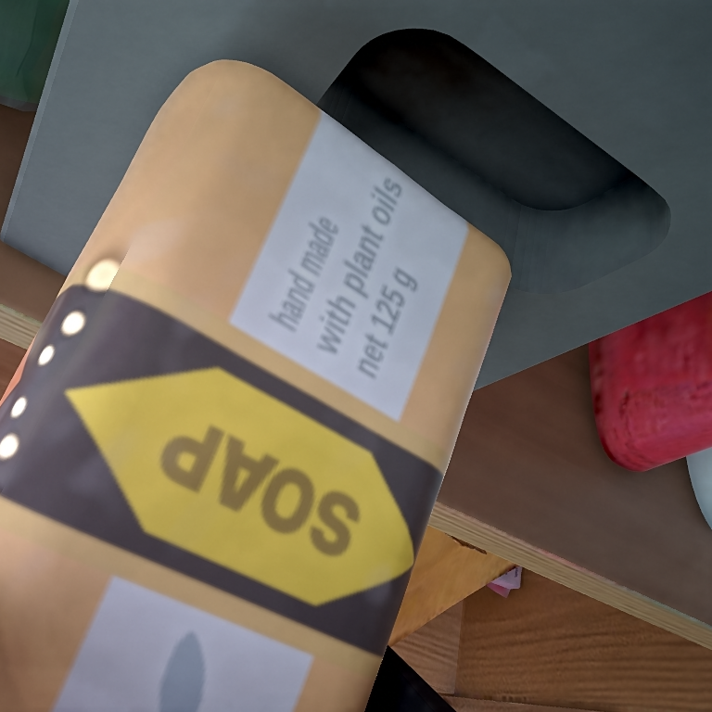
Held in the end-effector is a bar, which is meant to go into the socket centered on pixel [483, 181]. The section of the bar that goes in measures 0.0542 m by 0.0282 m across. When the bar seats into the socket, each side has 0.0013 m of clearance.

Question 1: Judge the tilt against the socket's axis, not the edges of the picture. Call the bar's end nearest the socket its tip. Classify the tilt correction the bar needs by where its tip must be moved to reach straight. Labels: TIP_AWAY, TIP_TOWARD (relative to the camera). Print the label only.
TIP_AWAY
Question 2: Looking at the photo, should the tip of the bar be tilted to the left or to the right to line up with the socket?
To the left.
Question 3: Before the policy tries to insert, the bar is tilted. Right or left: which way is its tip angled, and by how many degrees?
Right, 6 degrees
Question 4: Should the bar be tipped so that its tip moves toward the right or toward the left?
Its tip should move toward the left.
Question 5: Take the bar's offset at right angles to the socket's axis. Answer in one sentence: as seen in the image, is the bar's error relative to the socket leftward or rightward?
Its error is leftward.
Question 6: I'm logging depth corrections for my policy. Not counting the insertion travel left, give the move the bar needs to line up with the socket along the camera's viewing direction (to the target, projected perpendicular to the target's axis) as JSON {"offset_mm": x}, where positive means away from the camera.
{"offset_mm": 7.3}
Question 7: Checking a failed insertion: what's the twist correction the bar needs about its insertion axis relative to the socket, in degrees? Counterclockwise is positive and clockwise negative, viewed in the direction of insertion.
6°
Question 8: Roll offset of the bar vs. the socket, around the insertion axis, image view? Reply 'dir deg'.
cw 6
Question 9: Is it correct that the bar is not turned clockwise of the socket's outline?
No
